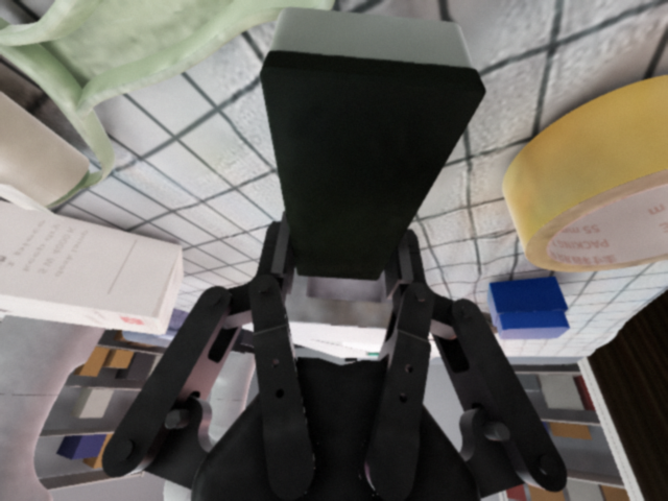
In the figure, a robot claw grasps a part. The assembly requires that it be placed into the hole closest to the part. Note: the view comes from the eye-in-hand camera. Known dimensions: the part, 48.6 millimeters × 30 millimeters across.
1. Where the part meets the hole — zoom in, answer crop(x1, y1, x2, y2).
crop(160, 0, 570, 410)
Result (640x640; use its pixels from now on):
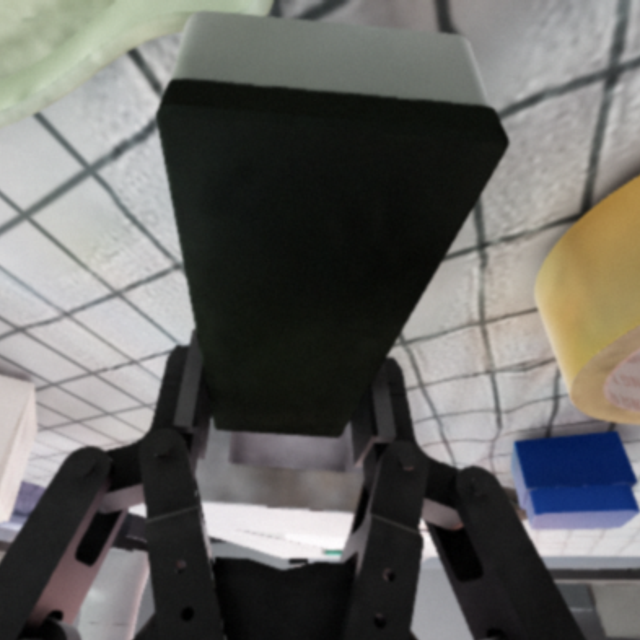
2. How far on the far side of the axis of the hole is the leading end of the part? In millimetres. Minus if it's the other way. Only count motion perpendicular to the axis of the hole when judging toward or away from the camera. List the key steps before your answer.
Leading end at (278, 400), hole at (296, 427)
Gap along the axis ≈ 10.8 mm
Pushed straight in, it lands at (276, 412)
Its miss has a component of 10.0 px away from the camera
Scale that way ≈ 2.18 px/mm
Offset = 10.0 / 2.18 = 4.6 mm
So: 4.6
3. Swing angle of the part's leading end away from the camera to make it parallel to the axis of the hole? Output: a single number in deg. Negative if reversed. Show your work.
If it were straight, the part would be seen about 29° from end-on
It's seen about 27° from end-on
Its back end leans 29 - 27 = 2° towards the camera, so its leading end points away from the camera
So: -2
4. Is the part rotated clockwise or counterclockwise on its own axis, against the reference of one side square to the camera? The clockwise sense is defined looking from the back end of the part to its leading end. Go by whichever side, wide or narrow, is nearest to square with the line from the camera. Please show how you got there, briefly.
Across its leading end, its midline runs from (219, 396) to (337, 404)
Square to the camera, that would run from (220, 390) to (337, 410)
So it's rolled about 6° counterclockwise
So: counterclockwise
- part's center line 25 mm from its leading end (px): (284, 367)
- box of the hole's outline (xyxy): [226, 385, 364, 473]
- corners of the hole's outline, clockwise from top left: (236, 385), (359, 395), (364, 473), (226, 463)
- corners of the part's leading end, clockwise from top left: (223, 364), (336, 372), (339, 439), (215, 431)
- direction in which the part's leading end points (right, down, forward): [-0.06, 0.47, 0.88]
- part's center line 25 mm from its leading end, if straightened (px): (284, 365)
